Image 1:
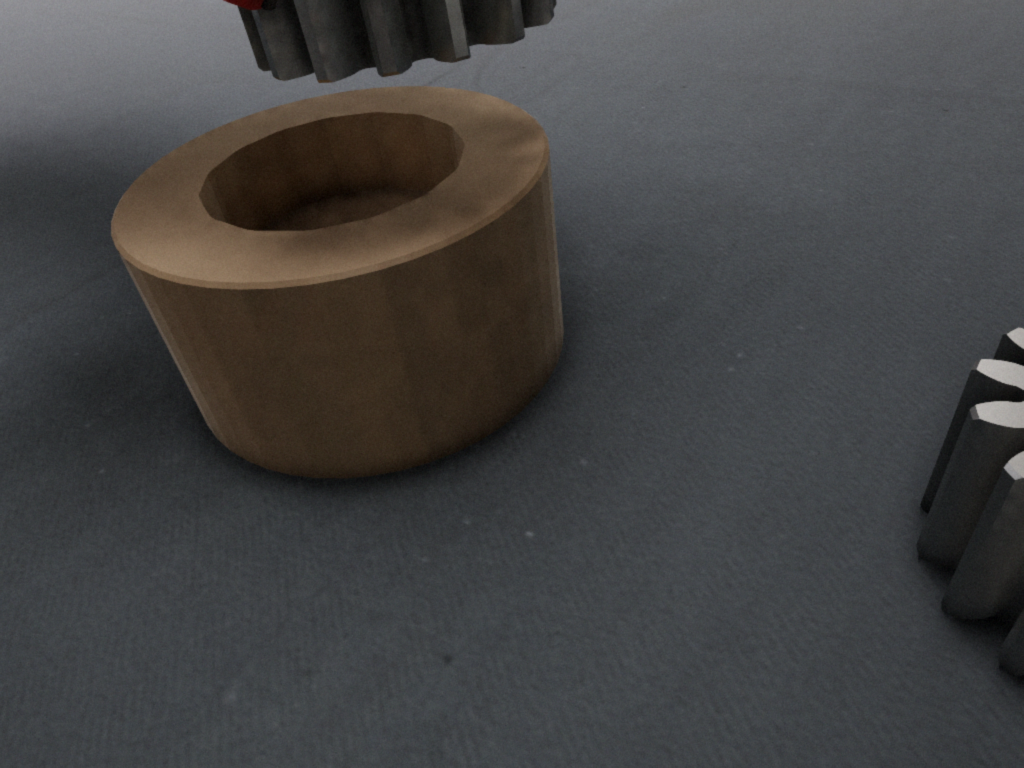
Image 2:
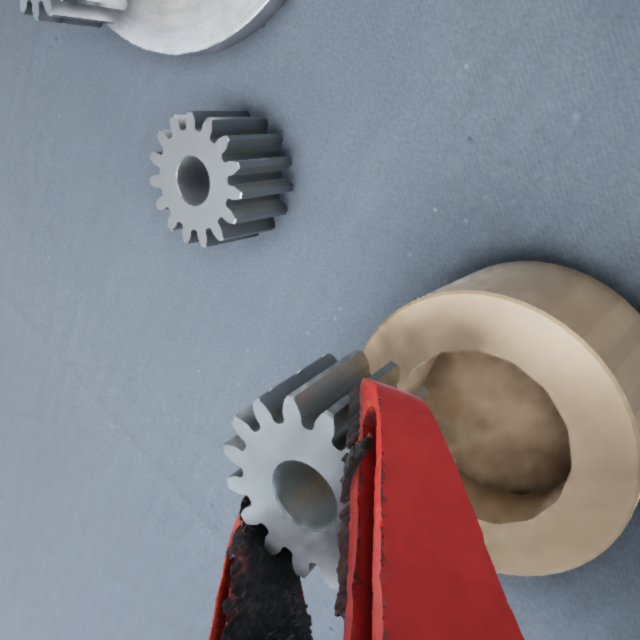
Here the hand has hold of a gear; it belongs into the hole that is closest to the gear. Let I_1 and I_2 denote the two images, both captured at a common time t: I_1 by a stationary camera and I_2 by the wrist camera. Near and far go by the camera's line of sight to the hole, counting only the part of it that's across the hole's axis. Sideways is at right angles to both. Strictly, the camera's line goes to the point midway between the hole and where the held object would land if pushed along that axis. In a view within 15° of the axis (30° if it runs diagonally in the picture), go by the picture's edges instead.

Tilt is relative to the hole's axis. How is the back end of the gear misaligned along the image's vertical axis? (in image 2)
Tilted down
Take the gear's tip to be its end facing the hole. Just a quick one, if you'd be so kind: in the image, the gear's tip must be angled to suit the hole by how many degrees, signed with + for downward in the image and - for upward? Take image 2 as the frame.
+4°
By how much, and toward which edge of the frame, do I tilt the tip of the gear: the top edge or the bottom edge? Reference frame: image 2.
4° toward the bottom edge
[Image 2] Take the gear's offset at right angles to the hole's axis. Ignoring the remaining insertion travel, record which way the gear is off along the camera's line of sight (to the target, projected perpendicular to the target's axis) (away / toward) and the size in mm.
Away, 8.6 mm
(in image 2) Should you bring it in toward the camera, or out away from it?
In toward the camera
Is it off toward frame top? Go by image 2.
Yes
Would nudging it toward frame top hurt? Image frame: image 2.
Yes
